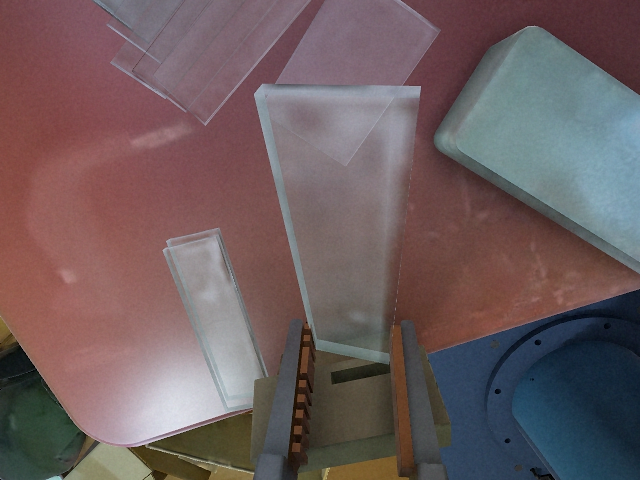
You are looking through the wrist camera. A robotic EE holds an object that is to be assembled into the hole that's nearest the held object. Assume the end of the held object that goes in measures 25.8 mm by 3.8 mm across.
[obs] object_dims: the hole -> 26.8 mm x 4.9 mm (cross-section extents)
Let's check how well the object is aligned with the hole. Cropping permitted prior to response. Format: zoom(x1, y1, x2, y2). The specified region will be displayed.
zoom(170, 60, 510, 400)
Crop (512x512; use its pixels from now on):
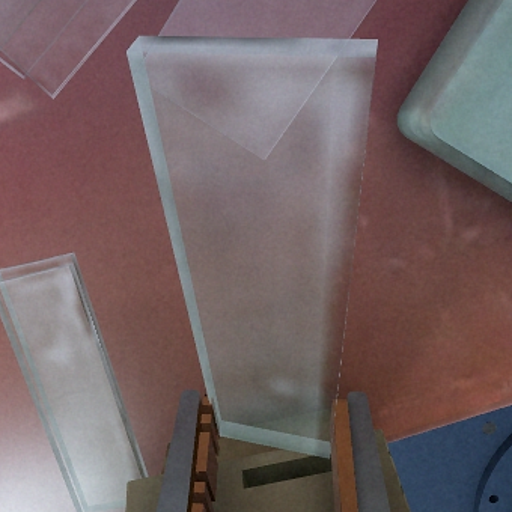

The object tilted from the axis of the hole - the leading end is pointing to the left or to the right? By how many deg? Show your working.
Leading end at (273,438)
50 mm back along its center line: (262,297)
If it were straight, that would be at (219,282)
The difference has a component of 36.2 px to the right
At about 6.19 px/mm, that's 36.2 / 6.19 = 5.8 mm
Its rear end leans asin(5.8 / 50) = 7° that way, so its leading end points to the left
So: 7° left

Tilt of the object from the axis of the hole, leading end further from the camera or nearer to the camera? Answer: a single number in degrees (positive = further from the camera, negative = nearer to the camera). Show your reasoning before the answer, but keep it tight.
If it were straight, the object would be seen about 31° from end-on
It's seen about 25° from end-on
Its rear end leans 31 - 25 = 6° nearer to the camera, so its leading end points further from the camera
So: 6

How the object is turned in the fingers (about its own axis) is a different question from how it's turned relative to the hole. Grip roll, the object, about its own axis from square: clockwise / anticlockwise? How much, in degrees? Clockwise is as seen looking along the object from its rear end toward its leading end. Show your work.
Across its leading end, its midline runs from (219,427) to (331,450)
Square in the fingers, that would run from (217,437) to (331,439)
So it's rolled about 11° clockwise
So: 11° clockwise

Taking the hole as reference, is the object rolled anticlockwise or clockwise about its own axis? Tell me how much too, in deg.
21° clockwise

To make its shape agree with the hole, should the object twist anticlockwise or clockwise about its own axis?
anticlockwise
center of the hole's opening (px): (295,468)
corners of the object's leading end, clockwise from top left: (221,420), (332,442), (329,458), (217,435)
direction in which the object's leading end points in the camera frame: [0.10, 0.68, 0.73]
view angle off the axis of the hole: 28°
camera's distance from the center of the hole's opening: 14.0 cm
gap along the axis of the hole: 15.2 mm
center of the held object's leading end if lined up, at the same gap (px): (285,436)
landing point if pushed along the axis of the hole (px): (284,470)
